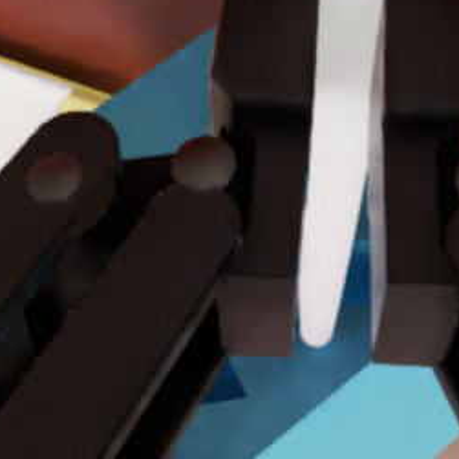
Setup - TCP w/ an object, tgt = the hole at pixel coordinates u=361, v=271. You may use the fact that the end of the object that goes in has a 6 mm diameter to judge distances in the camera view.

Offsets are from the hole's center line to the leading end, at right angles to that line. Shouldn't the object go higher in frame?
Yes

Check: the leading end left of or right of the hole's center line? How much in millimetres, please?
6.3 mm left

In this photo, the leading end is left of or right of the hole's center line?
left

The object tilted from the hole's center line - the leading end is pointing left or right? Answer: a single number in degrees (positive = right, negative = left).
-20
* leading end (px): [316, 333]
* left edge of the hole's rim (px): [330, 276]
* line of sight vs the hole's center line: 29°
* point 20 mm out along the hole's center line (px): [319, 201]
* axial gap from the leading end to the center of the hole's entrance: 0.4 mm
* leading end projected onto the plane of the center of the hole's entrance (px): [317, 334]
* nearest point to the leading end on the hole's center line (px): [360, 270]
